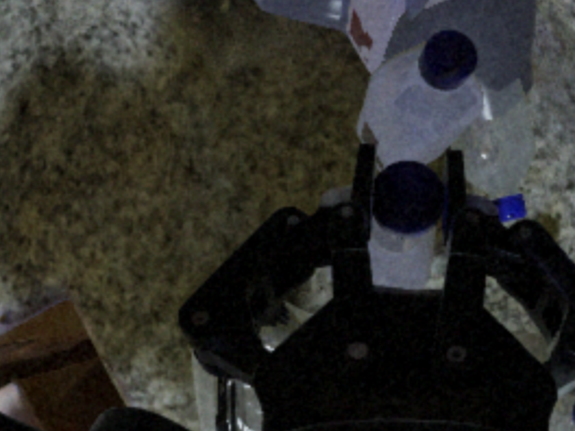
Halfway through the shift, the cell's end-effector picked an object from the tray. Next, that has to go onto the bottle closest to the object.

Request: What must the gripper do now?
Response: Tilt the object's rear end 9.5° right, pivoting on its leading end. Move the object 7 mm down in the image. Then guide it straight on.
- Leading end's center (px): [407, 204]
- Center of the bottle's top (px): [398, 225]
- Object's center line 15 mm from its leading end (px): [407, 197]
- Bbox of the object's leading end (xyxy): [371, 169, 442, 239]
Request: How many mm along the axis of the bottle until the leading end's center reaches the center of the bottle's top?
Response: Hard to tell from nearly end-on: roughly 2 to 26 mm. A look from the side would settle it.
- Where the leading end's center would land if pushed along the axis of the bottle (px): [398, 211]
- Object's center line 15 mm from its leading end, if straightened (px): [413, 198]
